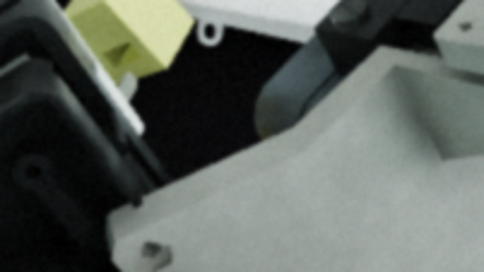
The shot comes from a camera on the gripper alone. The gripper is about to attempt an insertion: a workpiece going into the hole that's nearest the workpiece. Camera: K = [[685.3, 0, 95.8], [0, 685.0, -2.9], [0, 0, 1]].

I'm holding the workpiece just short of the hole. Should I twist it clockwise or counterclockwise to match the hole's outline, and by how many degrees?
Counterclockwise, 12 degrees.
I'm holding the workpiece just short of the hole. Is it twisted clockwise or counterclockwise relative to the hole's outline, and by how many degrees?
Clockwise, 12 degrees.
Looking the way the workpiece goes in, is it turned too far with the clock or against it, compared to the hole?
With it
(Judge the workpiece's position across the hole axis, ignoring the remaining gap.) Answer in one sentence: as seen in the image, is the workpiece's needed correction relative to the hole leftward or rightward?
Its needed correction is leftward.
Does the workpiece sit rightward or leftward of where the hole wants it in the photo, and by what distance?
Rightward, 3 mm
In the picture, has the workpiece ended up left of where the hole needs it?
No
